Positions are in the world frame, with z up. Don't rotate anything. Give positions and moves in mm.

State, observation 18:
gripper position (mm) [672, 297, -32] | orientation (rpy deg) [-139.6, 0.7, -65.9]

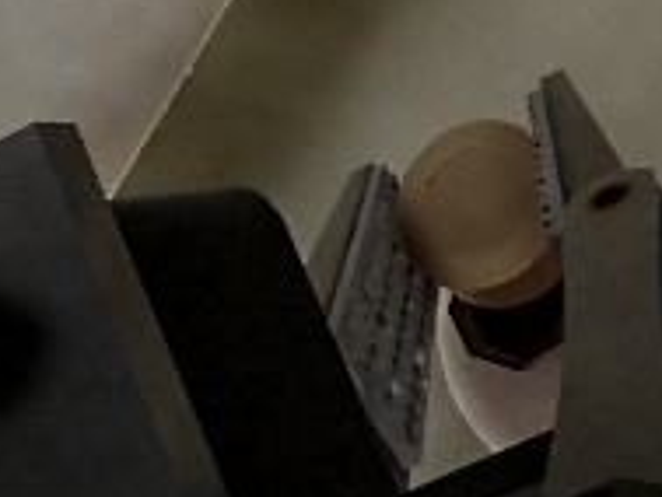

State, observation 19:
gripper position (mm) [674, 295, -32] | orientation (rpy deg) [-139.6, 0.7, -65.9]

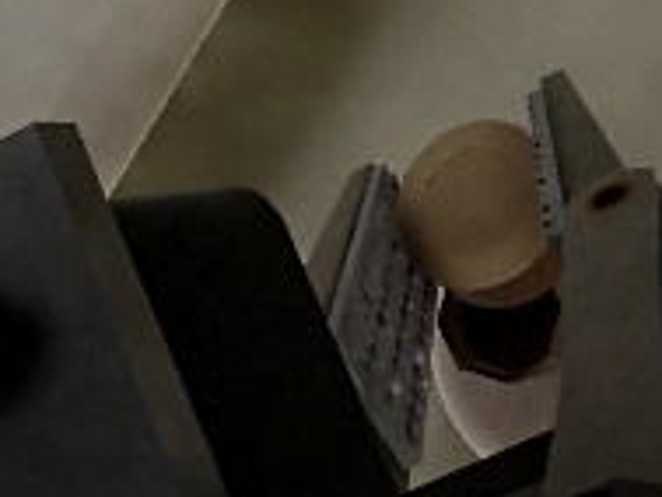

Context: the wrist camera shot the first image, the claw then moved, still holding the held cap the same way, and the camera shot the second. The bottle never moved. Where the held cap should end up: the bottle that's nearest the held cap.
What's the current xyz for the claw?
[674, 295, -32]

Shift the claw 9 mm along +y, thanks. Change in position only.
[0, 9, 0]
